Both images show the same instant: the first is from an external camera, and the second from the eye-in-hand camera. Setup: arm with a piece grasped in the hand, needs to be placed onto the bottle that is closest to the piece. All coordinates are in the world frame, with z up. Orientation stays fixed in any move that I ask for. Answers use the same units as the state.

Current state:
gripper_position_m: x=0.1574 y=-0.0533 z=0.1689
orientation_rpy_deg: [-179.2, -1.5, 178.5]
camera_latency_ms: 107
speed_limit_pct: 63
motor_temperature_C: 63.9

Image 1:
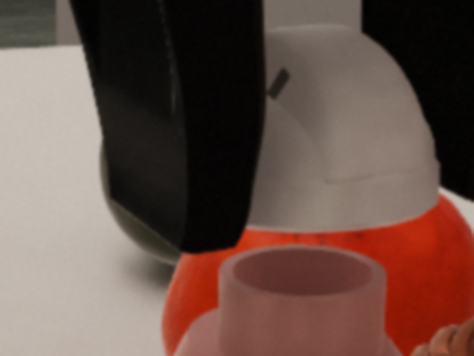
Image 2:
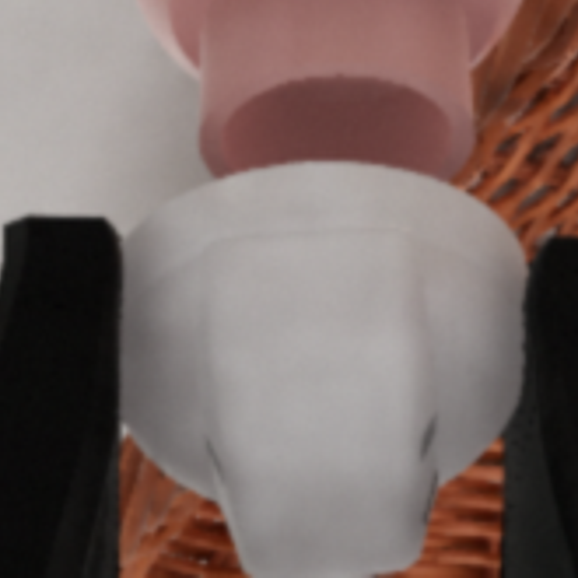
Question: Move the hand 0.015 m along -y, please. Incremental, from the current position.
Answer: x=0.0000 y=-0.0150 z=0.0000
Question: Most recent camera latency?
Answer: 107 ms
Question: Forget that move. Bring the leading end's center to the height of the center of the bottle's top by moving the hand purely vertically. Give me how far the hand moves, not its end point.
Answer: x=0.0000 y=0.0000 z=-0.0090
